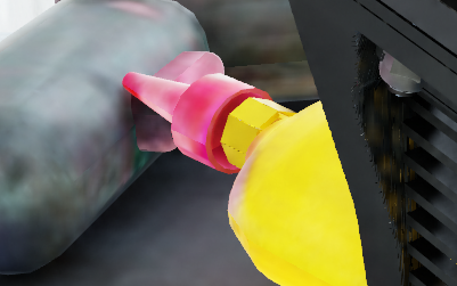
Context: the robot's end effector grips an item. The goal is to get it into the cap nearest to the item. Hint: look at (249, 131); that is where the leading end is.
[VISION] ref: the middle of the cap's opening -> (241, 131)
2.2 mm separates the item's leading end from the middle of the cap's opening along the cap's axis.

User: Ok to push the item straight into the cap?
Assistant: Yes. It's lined up and straight, so slide it straight in.
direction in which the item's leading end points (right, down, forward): [-0.63, -0.35, 0.69]
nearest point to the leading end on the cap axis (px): (248, 134)
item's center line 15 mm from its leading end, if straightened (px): (297, 154)
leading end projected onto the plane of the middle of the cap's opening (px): (242, 128)
